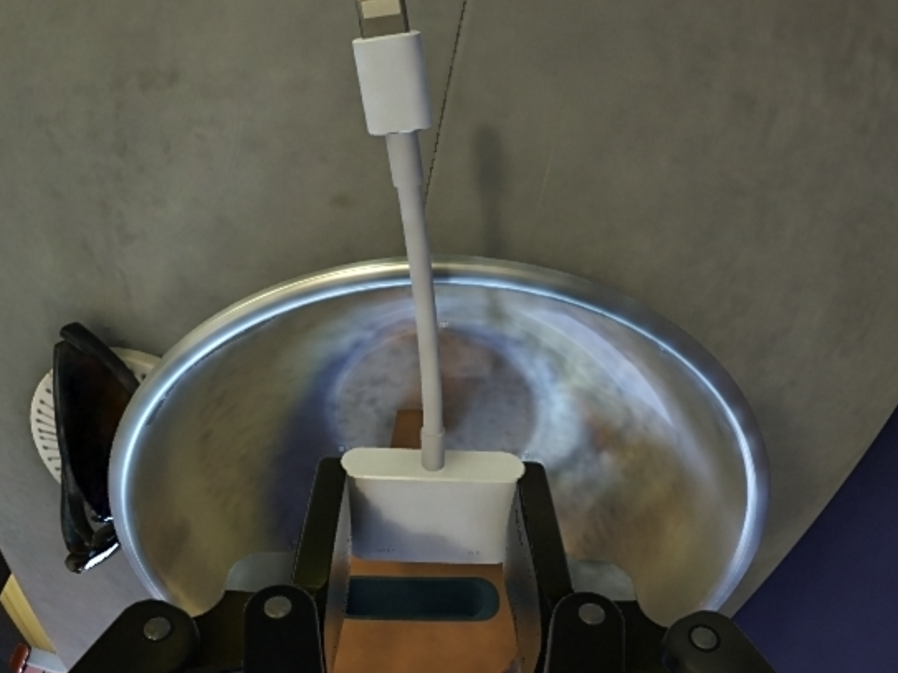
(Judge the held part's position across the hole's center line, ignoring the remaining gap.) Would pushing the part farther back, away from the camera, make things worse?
No
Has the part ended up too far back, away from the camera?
No
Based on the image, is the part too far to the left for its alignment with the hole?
No
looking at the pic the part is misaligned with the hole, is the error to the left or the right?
to the right
